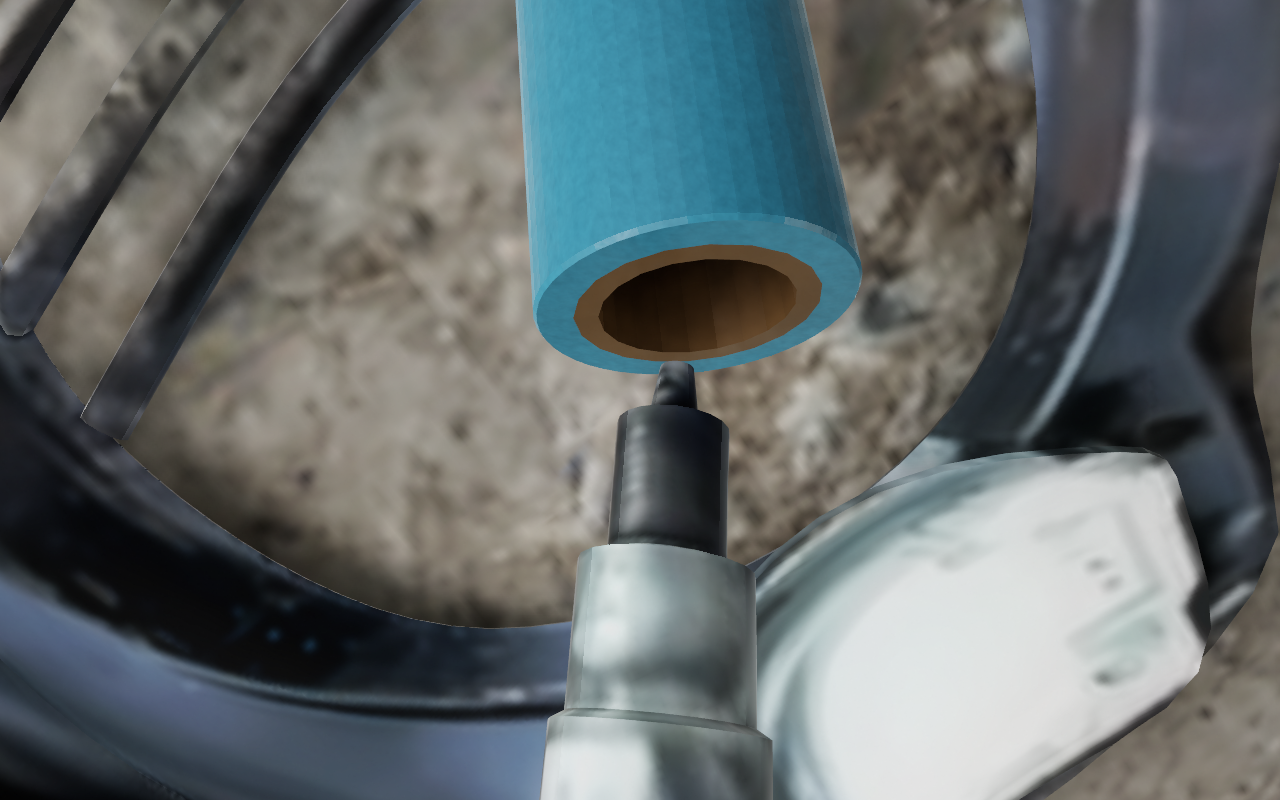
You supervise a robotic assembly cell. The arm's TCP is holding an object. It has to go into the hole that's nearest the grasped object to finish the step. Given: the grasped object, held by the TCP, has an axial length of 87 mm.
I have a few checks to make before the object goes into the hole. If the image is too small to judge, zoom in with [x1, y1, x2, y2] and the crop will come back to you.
[380, 80, 1100, 800]
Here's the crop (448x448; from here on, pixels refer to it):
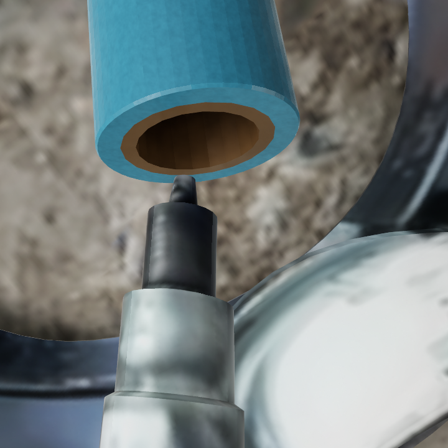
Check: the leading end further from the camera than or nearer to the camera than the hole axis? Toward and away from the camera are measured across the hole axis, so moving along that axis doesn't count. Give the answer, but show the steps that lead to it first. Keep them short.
Leading end at (184, 179), hole at (197, 143)
Gap along the axis ≈ 5.5 mm
Pushed straight in, it lands at (181, 152)
Its miss has a component of 6.8 px further from the camera
Scale that way ≈ 2.37 px/mm
Offset = 6.8 / 2.37 = 2.9 mm
=> Further
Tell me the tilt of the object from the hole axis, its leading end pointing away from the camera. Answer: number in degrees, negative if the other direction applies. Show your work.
If it were straight, the object would be seen about 67° from end-on
It's seen about 62° from end-on
Its tail end leans 67 - 62 = 5° nearer to the camera, so its leading end points further from the camera
=> 5
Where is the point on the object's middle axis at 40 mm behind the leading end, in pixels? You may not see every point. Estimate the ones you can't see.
(174, 411)
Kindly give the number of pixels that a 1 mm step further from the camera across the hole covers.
2.4
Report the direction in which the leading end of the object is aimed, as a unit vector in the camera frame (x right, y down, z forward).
[0.06, -0.90, 0.43]
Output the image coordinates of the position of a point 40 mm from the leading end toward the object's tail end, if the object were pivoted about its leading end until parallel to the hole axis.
(212, 410)
